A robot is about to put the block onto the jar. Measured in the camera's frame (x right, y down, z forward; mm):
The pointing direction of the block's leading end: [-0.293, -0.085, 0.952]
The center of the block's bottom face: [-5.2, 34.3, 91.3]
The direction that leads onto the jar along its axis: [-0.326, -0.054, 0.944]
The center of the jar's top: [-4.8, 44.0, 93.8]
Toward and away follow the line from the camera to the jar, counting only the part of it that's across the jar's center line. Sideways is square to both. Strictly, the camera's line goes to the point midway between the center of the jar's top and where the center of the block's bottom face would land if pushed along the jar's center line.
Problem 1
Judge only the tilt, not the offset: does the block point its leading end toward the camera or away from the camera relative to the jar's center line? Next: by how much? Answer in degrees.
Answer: Toward, 1 deg
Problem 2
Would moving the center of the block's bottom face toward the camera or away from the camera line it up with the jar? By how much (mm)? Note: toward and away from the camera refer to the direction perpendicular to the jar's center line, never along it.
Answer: Away, 9.1 mm
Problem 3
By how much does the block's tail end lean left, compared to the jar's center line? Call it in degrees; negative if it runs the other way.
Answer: 3
